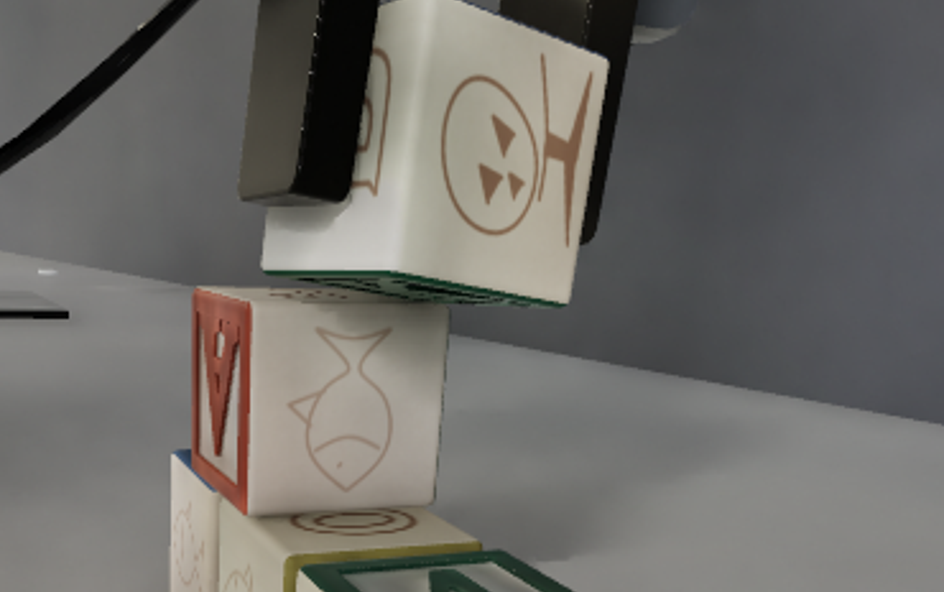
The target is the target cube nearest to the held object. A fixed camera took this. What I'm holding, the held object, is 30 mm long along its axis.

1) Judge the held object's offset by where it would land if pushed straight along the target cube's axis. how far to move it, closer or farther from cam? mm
closer, 2.0 mm
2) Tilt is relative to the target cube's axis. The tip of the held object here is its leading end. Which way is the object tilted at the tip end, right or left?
Left
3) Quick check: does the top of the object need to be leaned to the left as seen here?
Yes.
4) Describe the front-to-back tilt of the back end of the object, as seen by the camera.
Leaning away from the camera
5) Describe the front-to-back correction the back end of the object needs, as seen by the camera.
Leaning toward the camera
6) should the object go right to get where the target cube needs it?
no
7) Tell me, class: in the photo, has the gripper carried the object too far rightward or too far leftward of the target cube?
It has carried it too far rightward.
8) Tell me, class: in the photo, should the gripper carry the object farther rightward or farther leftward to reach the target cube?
It should carry it farther leftward.
